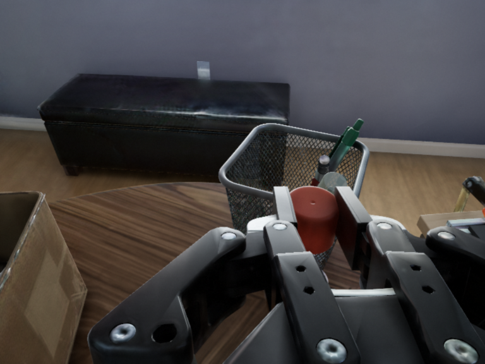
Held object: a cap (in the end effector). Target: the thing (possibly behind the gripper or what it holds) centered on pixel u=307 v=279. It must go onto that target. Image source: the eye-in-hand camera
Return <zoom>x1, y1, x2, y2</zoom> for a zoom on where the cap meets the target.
<zoom>220, 180, 360, 320</zoom>
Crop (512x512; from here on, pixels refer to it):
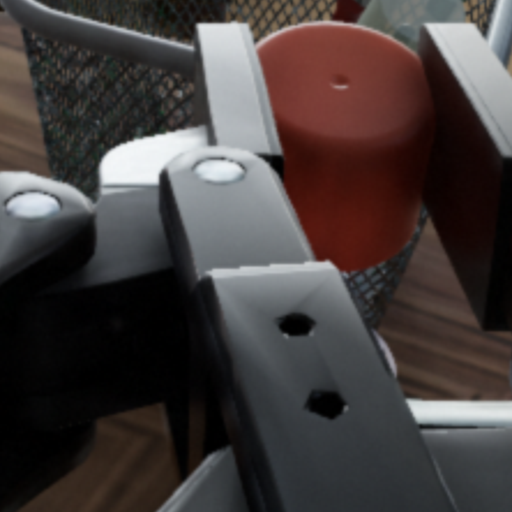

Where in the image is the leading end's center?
[320, 199]

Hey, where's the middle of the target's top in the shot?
[319, 365]

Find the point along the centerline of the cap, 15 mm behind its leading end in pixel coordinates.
[333, 119]

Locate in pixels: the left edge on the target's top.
[243, 346]

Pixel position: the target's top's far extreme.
[330, 306]

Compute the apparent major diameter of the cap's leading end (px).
195 px

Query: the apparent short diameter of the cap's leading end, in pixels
139 px

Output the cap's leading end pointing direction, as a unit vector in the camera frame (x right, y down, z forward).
[0.00, 0.78, 0.62]

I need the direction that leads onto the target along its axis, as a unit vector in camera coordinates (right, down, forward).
[-0.01, 0.79, 0.61]

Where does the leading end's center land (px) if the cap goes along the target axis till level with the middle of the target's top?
[292, 356]

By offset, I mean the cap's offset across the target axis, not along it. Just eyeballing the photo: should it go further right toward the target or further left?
It should go further right.

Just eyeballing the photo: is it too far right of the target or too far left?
It's too far left.

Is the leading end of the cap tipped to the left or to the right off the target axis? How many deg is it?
Right, 1 degree

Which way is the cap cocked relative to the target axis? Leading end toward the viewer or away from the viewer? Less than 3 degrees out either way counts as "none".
none
